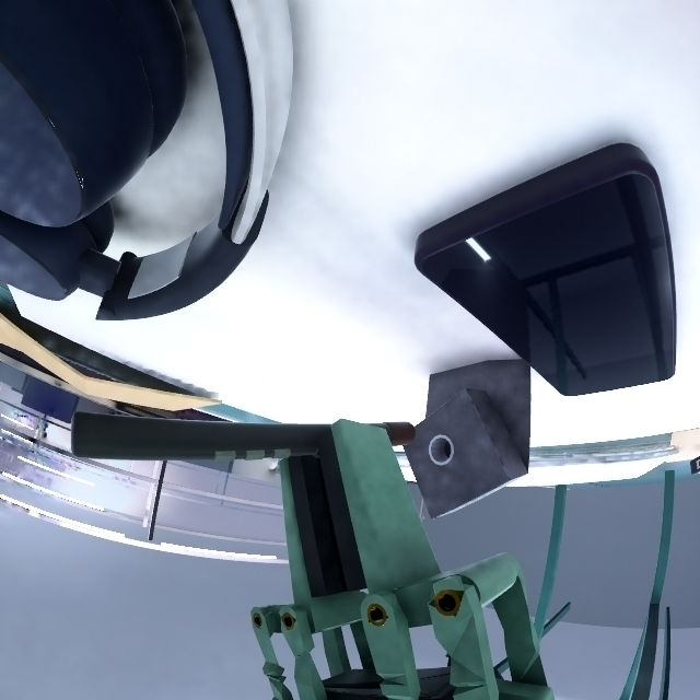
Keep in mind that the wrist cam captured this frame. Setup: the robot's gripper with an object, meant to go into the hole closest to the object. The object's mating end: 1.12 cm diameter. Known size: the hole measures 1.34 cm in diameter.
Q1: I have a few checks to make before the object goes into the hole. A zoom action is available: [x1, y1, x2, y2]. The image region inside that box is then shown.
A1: [350, 360, 460, 470]
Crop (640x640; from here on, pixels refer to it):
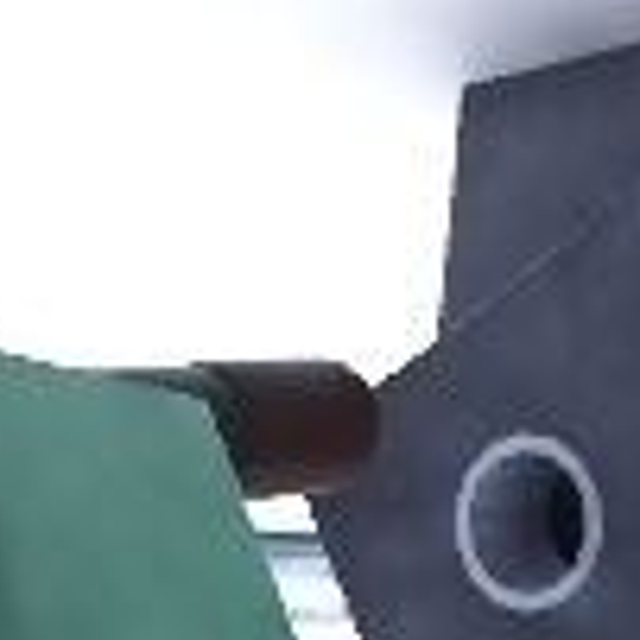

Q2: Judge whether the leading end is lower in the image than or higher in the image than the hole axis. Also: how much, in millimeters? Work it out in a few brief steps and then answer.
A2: Leading end at (330, 423), hole at (526, 522)
Gap along the axis ≈ 27.0 mm
Pushed straight in, it lands at (522, 418)
Its miss has a component of 104.0 px up in the image
Scale that way ≈ 10.79 px/mm
Offset = 104.0 / 10.79 = 9.6 mm
Final answer: Higher, 9.6 mm

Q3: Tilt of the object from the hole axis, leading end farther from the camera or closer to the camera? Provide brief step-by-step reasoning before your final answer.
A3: Leading end at (330, 423)
10 mm back along its center line: (264, 429)
If it were straight, that would be at (246, 424)
The difference has a component of 15.9 px closer to the camera
At about 9.34 px/mm, that's 15.9 / 9.34 = 1.7 mm
Its back end leans asin(1.7 / 10) = 10° that way, so its leading end points farther from the camera
Final answer: Farther
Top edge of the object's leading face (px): (326, 355)
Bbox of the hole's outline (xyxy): [469, 450, 585, 593]
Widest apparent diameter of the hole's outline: 143 px
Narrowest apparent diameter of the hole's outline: 116 px
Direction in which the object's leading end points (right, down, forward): [0.65, 0.15, 0.74]
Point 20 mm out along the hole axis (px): (388, 535)
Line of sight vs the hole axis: 36°
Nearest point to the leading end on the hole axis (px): (334, 540)
